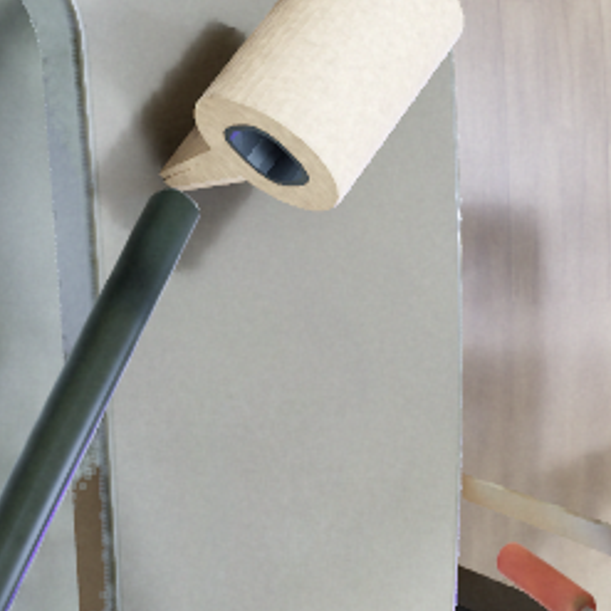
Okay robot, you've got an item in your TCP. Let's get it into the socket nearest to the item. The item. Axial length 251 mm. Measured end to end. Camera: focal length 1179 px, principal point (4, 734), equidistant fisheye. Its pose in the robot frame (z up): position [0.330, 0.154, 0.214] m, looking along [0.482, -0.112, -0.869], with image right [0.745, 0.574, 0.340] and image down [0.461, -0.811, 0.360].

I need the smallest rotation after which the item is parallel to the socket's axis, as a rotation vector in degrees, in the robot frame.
[21, 0, 0]

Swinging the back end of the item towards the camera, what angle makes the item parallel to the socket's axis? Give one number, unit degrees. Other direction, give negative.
-20

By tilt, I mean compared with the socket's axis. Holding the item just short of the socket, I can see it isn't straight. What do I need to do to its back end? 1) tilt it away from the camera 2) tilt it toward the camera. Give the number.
1

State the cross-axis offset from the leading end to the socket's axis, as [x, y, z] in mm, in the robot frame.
[8.5, 0.0, -2.4]

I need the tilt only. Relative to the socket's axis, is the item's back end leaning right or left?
Right

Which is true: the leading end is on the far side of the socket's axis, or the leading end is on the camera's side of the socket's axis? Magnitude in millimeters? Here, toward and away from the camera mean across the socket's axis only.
5 mm to the camera's side

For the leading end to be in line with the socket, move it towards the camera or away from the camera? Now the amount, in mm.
5 mm away
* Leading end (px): (176, 202)
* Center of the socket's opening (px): (265, 155)
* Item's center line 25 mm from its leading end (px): (118, 318)
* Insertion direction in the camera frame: [0.57, -0.81, -0.11]
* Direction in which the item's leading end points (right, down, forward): [0.41, -0.89, 0.21]
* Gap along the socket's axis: 18 mm
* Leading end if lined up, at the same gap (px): (206, 236)
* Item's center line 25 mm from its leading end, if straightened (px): (86, 323)
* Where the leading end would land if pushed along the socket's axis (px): (238, 120)
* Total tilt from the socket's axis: 21 degrees
